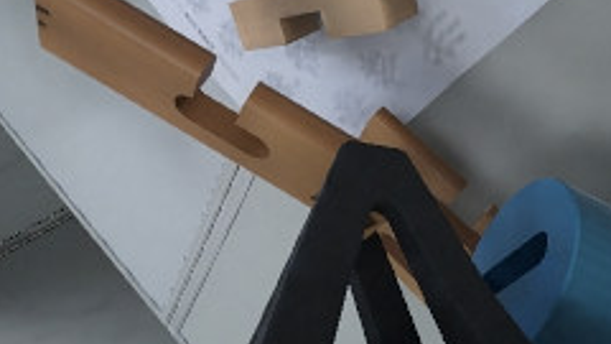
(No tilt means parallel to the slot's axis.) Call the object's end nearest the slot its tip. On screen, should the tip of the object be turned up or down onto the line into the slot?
up

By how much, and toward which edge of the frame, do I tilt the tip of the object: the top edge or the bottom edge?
4° toward the top edge

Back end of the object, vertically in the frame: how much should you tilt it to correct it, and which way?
4°, down
